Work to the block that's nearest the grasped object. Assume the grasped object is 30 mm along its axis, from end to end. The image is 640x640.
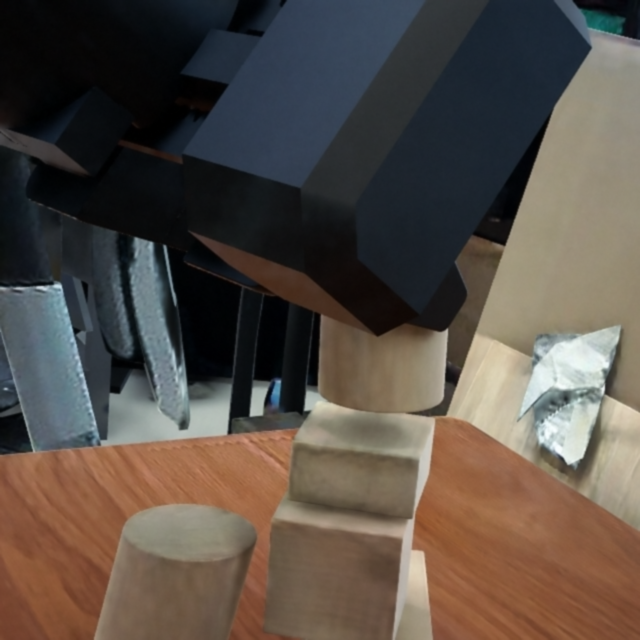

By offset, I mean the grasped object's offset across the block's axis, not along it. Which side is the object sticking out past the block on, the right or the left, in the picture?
right

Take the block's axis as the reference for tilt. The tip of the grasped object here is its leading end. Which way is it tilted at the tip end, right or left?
right

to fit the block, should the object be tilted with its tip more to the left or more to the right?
left
